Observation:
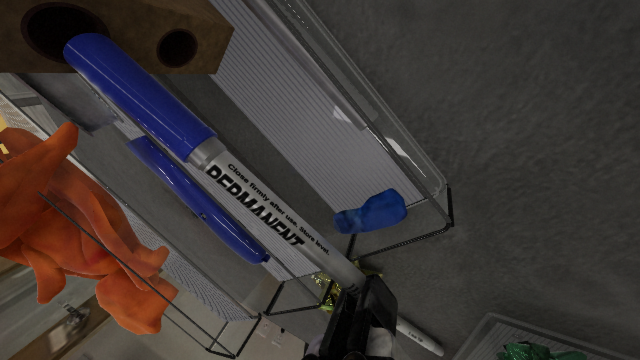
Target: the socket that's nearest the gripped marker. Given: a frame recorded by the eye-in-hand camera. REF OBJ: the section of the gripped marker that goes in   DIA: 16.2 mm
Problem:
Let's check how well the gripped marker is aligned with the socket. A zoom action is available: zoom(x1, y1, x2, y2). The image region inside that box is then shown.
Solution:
zoom(0, 0, 330, 330)
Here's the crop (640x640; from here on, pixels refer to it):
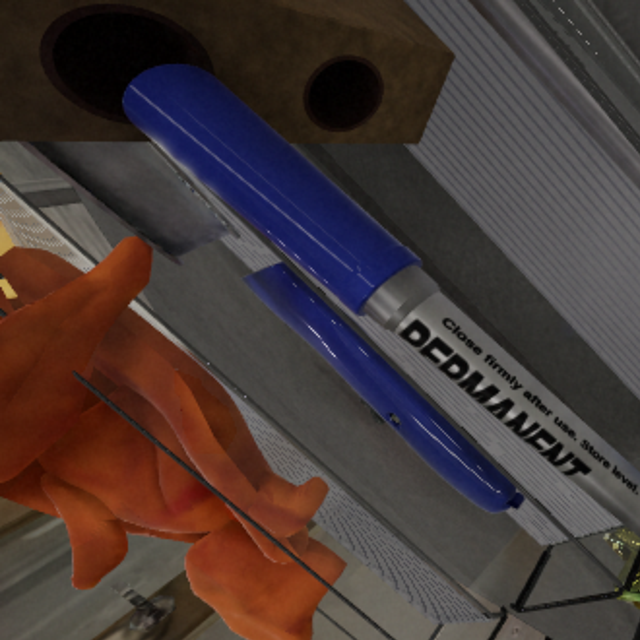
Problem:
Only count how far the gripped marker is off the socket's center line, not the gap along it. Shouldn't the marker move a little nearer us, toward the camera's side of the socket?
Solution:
Yes
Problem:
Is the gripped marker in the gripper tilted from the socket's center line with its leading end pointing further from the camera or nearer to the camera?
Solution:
nearer
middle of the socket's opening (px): [139, 71]
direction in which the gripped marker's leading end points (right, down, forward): [-0.68, -0.69, -0.26]
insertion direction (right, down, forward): [-0.70, -0.70, -0.10]
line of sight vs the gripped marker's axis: 54°
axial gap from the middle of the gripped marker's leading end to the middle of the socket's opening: 4.7 mm
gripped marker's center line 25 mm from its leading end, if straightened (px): [284, 201]
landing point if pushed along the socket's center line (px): [153, 79]
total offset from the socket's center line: 2.2 mm
